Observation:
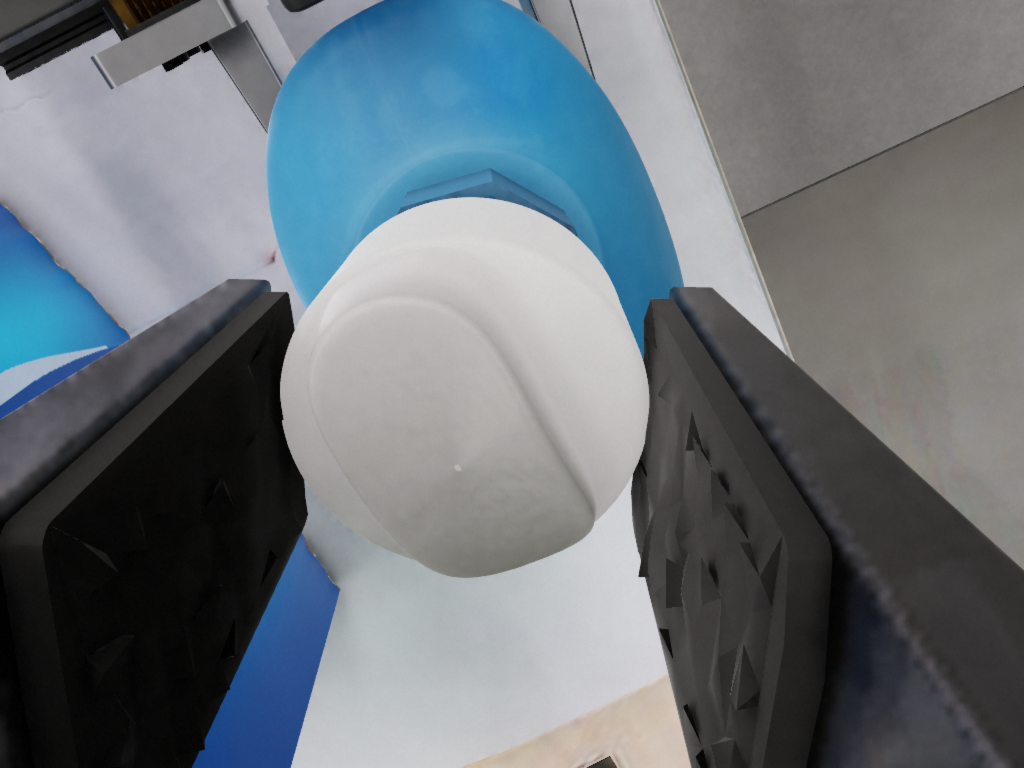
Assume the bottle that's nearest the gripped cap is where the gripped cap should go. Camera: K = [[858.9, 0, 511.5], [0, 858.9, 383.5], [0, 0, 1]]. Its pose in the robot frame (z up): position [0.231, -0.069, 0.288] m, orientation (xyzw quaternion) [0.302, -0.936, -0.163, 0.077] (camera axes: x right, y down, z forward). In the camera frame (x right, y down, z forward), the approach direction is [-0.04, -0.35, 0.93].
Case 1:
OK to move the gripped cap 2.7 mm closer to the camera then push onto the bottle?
No. Swing the gripped cap's rear end 3° right and 4° closer to the camera, pivoting on its leading end. Then make that move, and slide it straight on.

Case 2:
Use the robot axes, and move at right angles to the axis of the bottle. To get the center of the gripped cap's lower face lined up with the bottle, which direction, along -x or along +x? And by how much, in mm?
1.1 mm +x

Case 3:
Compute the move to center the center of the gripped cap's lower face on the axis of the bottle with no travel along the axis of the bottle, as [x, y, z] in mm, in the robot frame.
[1.1, -2.6, 0.0]

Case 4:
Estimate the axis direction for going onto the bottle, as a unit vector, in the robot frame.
[0.00, 0.00, -1.00]

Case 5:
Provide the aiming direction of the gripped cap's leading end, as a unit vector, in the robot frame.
[0.00, -0.09, -1.00]

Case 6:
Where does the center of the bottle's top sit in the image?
(478, 303)

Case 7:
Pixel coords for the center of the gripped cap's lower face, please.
(473, 349)

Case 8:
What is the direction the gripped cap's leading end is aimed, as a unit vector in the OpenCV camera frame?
[0.01, -0.42, 0.91]

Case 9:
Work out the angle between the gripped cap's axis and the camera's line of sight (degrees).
22

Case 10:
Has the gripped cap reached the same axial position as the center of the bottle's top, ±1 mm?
no

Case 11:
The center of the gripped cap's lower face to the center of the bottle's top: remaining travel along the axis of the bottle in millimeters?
7.8 mm

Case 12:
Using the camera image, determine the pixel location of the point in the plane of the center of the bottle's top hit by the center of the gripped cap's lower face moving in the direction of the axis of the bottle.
(473, 327)
